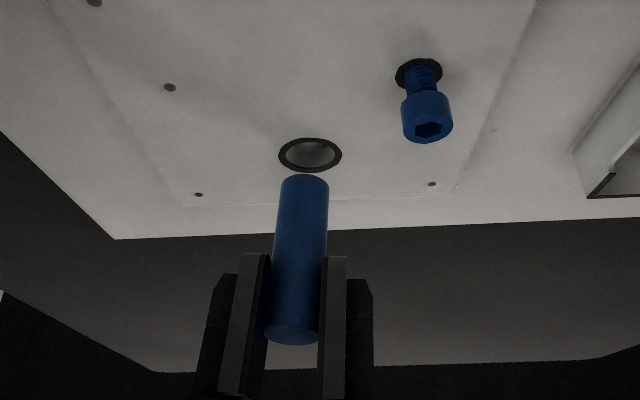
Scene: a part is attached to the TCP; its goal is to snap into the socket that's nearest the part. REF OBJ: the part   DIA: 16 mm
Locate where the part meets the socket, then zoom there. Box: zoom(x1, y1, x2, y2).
zoom(90, 10, 440, 360)
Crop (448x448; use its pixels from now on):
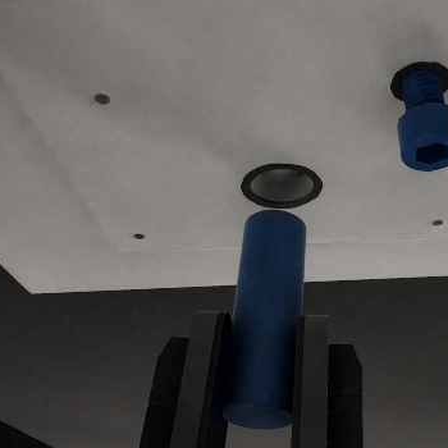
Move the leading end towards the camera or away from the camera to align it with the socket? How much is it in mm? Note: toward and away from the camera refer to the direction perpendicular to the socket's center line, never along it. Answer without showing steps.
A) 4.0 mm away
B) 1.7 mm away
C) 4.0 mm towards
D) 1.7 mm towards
B
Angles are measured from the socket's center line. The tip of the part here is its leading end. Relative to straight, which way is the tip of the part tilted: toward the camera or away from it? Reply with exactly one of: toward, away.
away
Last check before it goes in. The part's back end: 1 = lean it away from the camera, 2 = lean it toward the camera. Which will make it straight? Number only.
1
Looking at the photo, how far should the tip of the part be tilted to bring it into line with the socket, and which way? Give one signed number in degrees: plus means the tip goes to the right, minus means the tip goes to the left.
-5°
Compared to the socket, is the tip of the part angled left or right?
Right.
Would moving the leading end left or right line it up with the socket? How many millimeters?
1.9 mm right
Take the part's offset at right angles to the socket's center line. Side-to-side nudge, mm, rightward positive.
1.9 mm
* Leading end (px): [275, 227]
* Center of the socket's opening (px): [282, 187]
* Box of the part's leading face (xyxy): [244, 208, 306, 245]
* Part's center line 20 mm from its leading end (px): [269, 295]
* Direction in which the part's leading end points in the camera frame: [0.06, -0.81, 0.58]
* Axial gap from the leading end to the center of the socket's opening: 13.4 mm
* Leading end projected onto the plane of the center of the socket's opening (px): [274, 184]
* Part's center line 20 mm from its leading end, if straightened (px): [276, 299]
